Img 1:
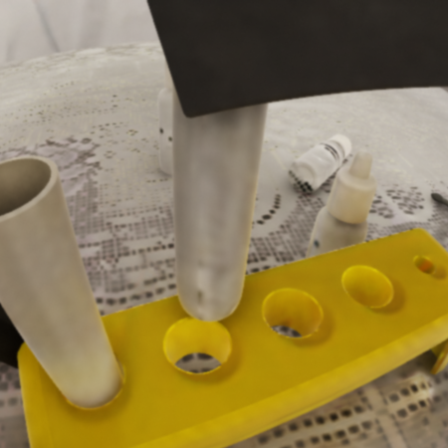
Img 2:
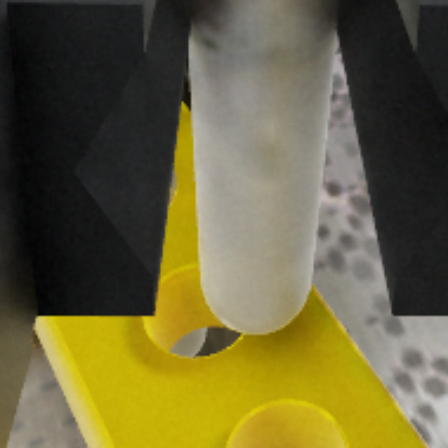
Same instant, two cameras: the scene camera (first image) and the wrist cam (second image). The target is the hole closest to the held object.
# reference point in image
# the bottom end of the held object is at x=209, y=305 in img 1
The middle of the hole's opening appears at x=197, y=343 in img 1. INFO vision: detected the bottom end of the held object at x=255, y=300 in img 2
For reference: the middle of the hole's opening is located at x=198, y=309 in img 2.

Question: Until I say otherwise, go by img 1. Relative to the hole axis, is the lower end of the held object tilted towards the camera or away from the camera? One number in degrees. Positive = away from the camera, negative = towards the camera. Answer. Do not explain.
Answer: -5

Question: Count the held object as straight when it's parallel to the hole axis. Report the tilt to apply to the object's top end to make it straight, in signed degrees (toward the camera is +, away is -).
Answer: +5°

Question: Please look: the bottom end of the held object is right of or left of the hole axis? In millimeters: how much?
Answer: right, 2.7 mm

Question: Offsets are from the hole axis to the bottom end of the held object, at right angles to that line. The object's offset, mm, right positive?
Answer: 2.7 mm

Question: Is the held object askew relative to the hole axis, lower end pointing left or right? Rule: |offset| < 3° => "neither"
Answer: neither

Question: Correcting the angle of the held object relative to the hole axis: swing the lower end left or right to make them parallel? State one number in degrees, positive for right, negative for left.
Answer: 0

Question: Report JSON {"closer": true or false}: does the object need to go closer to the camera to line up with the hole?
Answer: {"closer": true}

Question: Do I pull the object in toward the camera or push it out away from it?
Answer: Pull it in toward the camera, 8.7 mm.
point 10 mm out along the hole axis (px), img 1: x=197, y=319
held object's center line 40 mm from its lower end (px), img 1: x=216, y=155
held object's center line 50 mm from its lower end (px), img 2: x=262, y=48
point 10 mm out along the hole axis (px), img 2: x=190, y=270
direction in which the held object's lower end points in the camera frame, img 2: [-0.02, 0.71, 0.71]
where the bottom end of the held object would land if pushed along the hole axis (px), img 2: x=257, y=316
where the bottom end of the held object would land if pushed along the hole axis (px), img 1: x=208, y=315
